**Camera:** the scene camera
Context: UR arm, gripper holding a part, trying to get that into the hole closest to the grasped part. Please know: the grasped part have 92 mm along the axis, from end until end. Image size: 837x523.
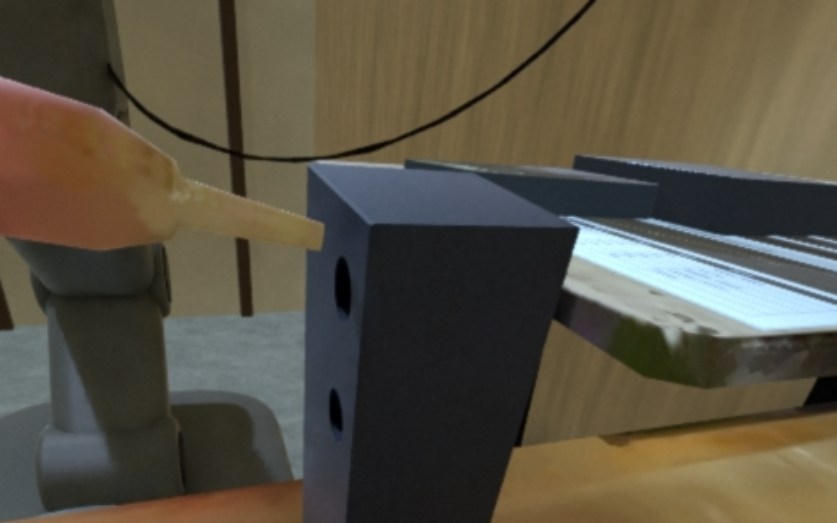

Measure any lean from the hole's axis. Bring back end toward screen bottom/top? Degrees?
Toward screen bottom, 12°
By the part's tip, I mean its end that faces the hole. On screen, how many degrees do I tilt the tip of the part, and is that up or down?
12°, up
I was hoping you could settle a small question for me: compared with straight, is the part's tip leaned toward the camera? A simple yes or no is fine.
Yes
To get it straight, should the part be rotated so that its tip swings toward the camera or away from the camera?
Away from the camera
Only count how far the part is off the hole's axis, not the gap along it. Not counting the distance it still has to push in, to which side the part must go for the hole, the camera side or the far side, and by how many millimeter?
To the far side, 1.9 mm.
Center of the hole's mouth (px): [342, 290]
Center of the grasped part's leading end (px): [322, 237]
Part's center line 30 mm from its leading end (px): [78, 185]
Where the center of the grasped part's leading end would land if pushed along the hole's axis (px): [344, 237]
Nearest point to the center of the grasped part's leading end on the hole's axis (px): [322, 291]
